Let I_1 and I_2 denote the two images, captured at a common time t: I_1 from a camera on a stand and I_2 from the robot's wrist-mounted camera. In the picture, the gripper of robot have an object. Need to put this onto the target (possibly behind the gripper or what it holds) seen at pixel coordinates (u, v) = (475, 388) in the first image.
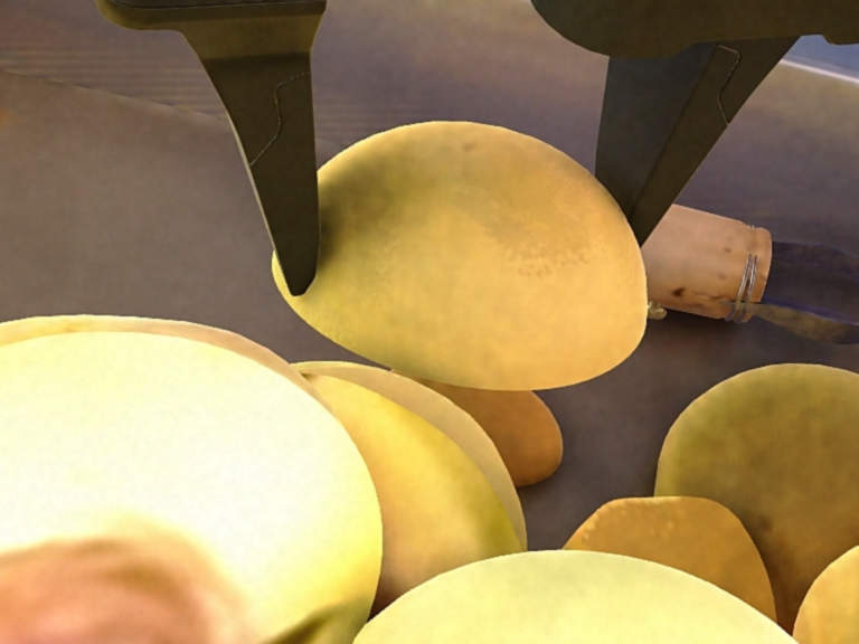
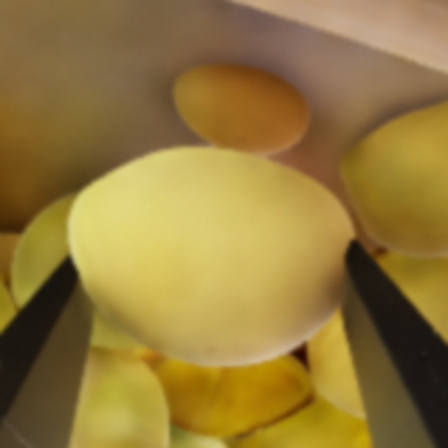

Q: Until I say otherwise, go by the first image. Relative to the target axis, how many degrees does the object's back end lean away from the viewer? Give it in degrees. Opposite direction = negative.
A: 7
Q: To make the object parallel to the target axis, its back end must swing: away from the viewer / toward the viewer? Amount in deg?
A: toward, 7°
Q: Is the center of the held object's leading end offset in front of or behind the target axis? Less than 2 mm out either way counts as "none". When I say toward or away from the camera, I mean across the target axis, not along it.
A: in front
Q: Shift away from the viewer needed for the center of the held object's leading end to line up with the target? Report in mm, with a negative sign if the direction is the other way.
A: 4.5
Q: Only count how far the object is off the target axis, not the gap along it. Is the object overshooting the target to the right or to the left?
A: left
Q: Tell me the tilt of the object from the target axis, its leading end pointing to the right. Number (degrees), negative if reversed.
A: 4
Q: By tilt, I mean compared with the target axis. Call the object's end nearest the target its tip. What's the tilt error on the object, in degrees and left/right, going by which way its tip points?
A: 4° right
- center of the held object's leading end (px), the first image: (459, 285)
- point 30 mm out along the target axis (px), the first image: (505, 282)
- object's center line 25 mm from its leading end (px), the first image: (478, 171)
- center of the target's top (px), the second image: (245, 140)
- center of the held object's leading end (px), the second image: (215, 243)
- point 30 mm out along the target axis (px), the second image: (254, 238)
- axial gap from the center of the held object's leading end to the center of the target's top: 30.6 mm
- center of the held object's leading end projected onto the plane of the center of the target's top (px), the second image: (210, 143)
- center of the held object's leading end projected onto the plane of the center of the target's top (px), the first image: (432, 393)
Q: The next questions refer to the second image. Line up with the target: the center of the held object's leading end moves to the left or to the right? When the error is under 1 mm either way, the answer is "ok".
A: right
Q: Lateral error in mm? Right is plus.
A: -9.4 mm
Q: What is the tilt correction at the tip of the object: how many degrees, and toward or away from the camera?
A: 8° toward the camera
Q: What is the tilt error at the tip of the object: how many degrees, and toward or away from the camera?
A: 8° away from the camera
